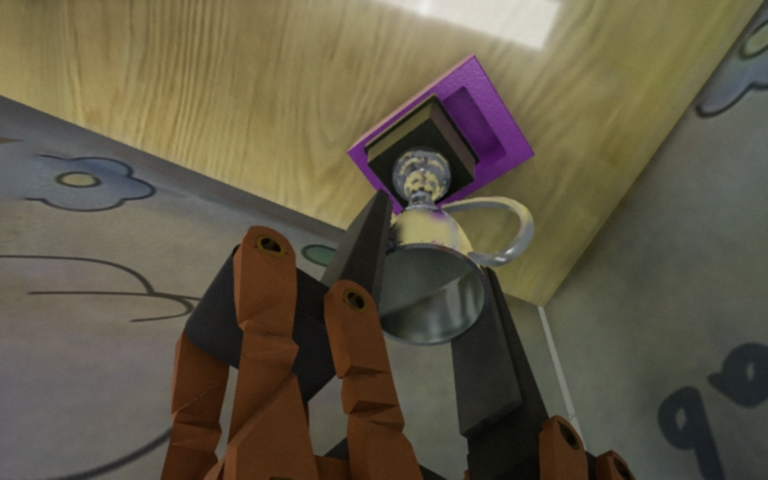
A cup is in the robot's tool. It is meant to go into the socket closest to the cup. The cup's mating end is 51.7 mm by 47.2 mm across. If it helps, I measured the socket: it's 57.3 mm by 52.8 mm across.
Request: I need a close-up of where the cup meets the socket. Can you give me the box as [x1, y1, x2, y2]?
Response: [220, 50, 630, 460]
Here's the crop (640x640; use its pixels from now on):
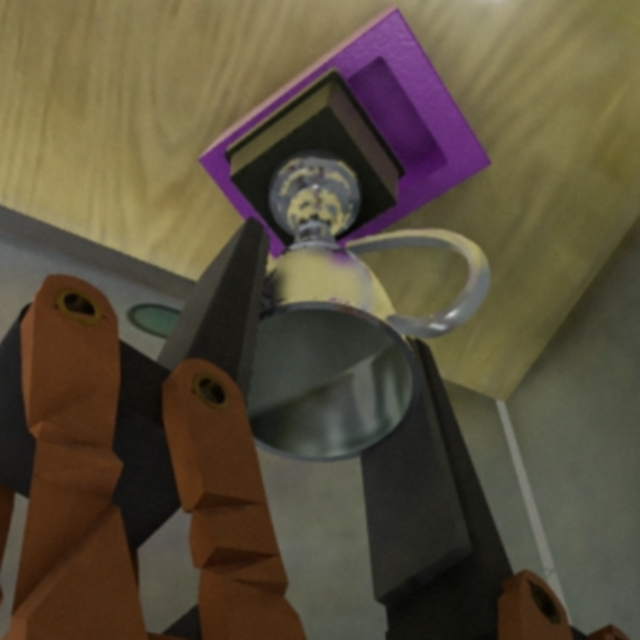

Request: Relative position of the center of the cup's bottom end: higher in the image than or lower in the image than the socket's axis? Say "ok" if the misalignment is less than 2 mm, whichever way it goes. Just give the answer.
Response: higher

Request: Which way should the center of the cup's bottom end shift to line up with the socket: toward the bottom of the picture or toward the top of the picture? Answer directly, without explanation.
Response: down

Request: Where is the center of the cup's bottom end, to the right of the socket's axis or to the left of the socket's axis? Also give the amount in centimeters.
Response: left, 1.58 cm

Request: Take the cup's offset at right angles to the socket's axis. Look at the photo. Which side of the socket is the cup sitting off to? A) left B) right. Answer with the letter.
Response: A

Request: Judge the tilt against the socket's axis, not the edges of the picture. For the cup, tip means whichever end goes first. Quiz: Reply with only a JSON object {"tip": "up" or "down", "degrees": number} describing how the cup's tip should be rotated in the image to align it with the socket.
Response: {"tip": "down", "degrees": 4}

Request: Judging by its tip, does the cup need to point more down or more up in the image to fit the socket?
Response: down

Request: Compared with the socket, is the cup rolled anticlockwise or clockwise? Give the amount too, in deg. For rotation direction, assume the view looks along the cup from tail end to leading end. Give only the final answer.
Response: 0 degrees

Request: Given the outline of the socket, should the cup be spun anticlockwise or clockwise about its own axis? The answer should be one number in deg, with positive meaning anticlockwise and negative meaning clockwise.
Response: 0

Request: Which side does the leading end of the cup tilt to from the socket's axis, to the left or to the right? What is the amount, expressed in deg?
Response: left, 4 degrees

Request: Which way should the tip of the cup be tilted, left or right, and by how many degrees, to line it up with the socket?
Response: Right, 4 degrees

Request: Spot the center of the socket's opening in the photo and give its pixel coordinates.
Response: (356, 150)

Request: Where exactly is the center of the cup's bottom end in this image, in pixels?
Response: (314, 157)

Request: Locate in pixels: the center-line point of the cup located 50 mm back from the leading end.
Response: (312, 209)

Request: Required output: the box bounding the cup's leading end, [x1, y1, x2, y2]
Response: [225, 64, 405, 237]

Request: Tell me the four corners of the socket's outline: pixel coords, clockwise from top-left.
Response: (266, 138), (381, 54), (449, 162), (335, 233)

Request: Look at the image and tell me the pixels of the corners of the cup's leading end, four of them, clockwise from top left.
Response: (225, 148), (335, 64), (405, 166), (296, 237)

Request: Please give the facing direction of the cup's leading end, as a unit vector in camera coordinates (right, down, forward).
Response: [0.10, -0.52, 0.85]

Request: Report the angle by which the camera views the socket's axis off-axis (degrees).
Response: 14 degrees

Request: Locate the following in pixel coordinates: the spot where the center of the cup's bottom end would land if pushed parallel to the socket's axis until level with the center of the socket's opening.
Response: (319, 140)
